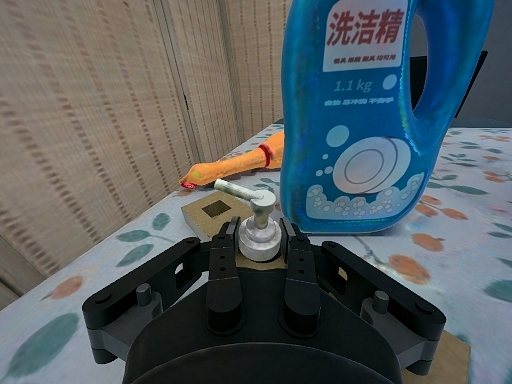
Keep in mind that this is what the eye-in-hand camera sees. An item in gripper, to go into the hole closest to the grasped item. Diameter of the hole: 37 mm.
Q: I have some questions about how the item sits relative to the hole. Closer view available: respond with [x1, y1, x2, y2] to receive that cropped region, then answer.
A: [200, 120, 350, 270]
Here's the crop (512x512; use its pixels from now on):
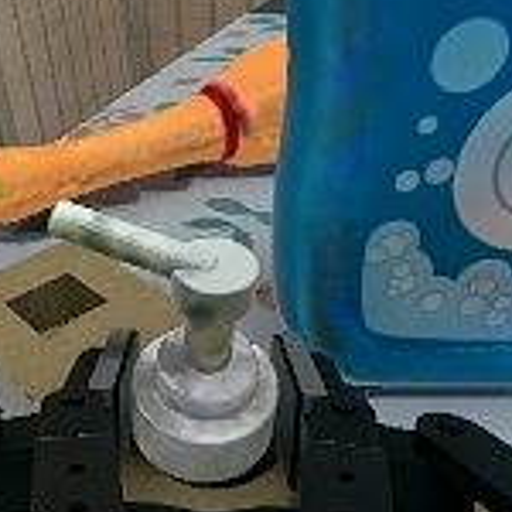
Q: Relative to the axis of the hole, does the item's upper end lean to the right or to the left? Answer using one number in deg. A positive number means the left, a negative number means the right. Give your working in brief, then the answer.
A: Bottom at (201, 418)
50 mm back along its center line: (214, 274)
If it were straight, that would be at (190, 255)
The difference has a component of 23.1 px to the right
At about 4.73 px/mm, that's 23.1 / 4.73 = 4.9 mm
Its upper end leans asin(4.9 / 50) = 6° that way, so its bottom points to the left
Final answer: -6
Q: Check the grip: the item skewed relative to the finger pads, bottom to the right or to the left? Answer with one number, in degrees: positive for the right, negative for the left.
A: -2
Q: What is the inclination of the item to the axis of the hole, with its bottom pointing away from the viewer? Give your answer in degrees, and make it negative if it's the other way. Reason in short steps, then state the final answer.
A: If it were straight, the item would be seen about 43° from end-on
It's seen about 35° from end-on
Its upper end leans 43 - 35 = 8° toward the viewer, so its bottom points away from the viewer
Final answer: 8
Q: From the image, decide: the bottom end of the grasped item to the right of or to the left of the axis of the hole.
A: Left
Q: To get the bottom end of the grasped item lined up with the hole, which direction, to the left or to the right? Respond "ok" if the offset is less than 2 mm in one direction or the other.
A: Right
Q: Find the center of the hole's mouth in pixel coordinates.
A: (215, 428)
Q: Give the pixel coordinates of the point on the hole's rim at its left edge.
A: (144, 432)
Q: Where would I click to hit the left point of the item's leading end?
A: (131, 419)
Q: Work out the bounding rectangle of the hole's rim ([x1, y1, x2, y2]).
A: [144, 378, 287, 489]
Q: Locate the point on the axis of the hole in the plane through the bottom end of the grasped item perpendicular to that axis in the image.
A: (215, 420)
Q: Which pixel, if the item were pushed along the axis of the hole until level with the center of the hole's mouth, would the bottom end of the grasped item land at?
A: (202, 427)
